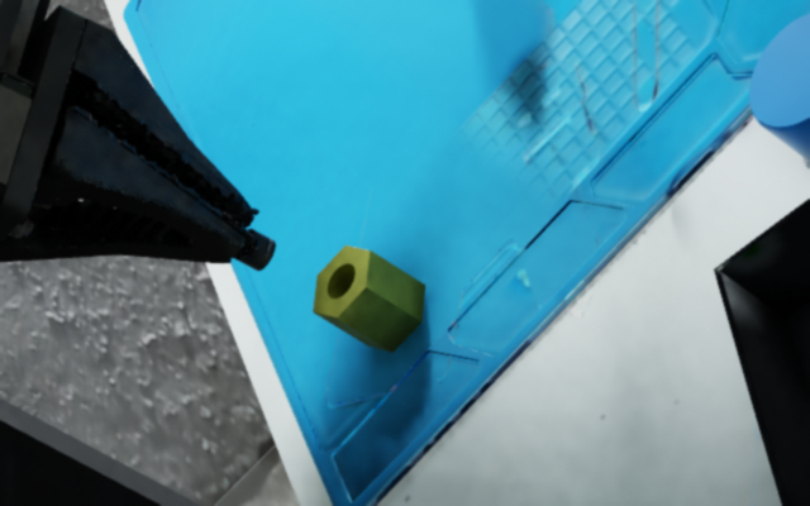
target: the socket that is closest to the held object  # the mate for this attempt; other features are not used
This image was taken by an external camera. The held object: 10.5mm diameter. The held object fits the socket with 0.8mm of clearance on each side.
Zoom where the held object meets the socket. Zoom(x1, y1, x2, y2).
zoom(240, 200, 400, 360)
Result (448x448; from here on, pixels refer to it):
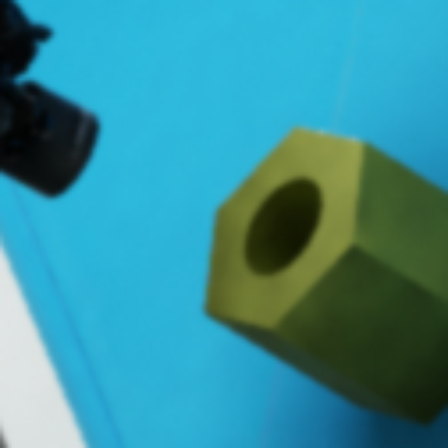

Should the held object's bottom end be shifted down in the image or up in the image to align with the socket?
Up

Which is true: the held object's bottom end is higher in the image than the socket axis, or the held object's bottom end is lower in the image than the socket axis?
Lower

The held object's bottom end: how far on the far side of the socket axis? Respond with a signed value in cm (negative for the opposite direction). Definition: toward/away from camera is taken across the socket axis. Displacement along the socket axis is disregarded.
+0.07

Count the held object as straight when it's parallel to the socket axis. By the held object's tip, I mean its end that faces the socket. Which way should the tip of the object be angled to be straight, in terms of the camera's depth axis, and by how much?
Away from the camera, 10.1°

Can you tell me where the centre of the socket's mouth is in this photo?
(283, 226)

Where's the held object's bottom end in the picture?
(70, 155)

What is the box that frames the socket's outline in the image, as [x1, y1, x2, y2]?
[244, 177, 322, 276]

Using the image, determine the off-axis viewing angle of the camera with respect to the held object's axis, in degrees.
67.7

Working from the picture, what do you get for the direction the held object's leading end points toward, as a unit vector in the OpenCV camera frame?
[0.80, 0.44, 0.42]

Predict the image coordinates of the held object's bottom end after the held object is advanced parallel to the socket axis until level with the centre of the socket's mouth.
(253, 267)
